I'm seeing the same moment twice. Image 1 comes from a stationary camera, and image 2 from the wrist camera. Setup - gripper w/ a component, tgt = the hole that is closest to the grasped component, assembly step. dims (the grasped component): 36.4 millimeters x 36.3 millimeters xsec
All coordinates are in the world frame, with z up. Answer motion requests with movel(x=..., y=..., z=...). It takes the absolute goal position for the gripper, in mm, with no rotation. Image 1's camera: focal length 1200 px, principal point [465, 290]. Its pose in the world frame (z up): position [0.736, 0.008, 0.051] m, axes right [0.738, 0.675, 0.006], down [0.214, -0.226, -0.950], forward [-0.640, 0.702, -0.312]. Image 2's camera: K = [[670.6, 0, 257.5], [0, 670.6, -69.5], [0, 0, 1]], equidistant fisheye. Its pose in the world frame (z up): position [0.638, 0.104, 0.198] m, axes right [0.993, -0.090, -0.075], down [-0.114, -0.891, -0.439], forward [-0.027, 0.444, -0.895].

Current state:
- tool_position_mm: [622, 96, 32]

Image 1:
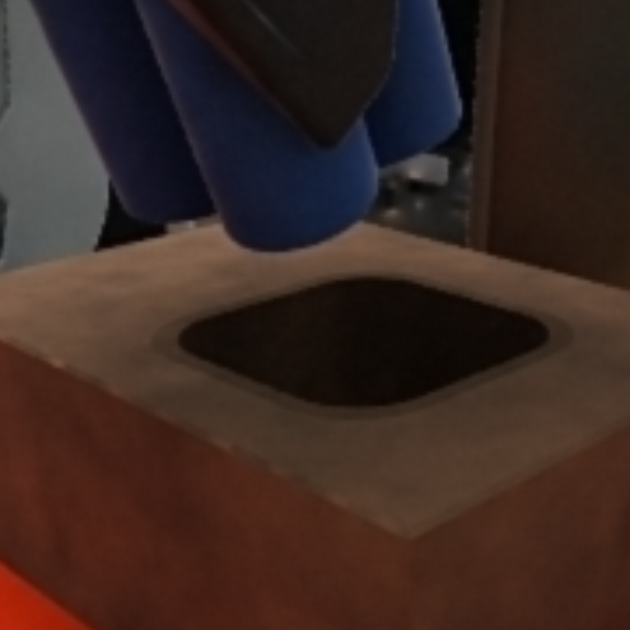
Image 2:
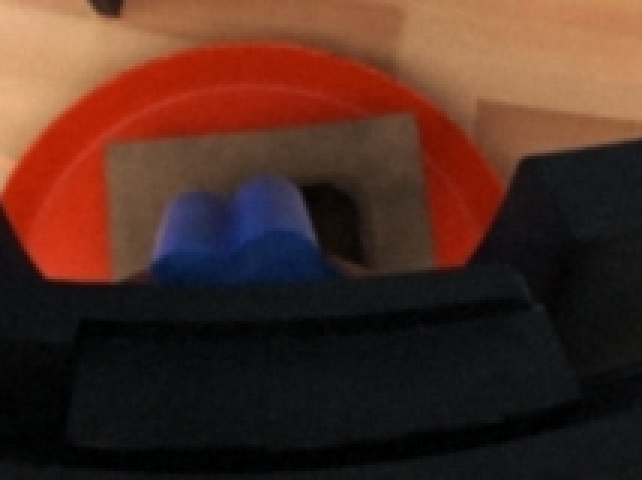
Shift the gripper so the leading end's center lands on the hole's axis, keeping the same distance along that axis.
movel(x=637, y=94, z=32)
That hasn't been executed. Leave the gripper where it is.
movel(x=622, y=96, z=32)
